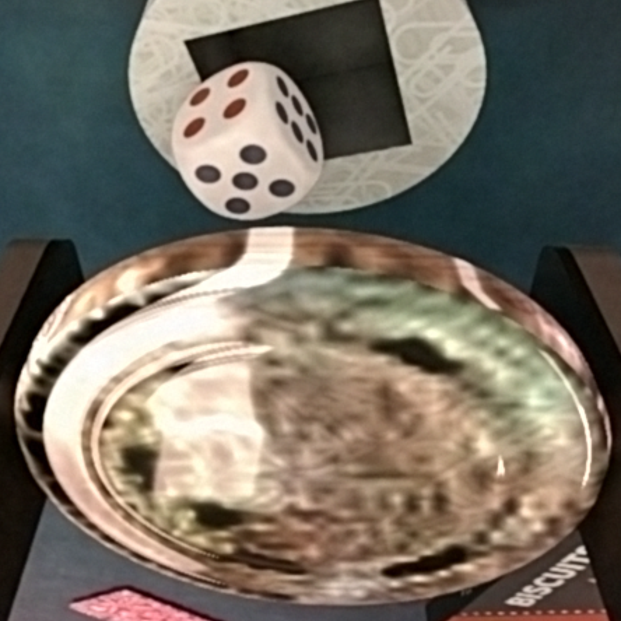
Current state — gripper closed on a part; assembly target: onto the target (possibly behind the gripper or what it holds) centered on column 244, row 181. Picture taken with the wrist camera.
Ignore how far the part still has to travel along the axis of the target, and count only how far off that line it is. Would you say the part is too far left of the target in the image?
No
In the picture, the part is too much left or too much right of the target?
Too much right
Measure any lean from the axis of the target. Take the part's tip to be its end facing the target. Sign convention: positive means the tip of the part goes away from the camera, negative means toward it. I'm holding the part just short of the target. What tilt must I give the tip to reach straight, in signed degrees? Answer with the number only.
-6.4
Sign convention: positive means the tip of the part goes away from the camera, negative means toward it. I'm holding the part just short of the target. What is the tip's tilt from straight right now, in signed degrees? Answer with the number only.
6.4
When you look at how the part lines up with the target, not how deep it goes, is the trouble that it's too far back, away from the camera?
Yes
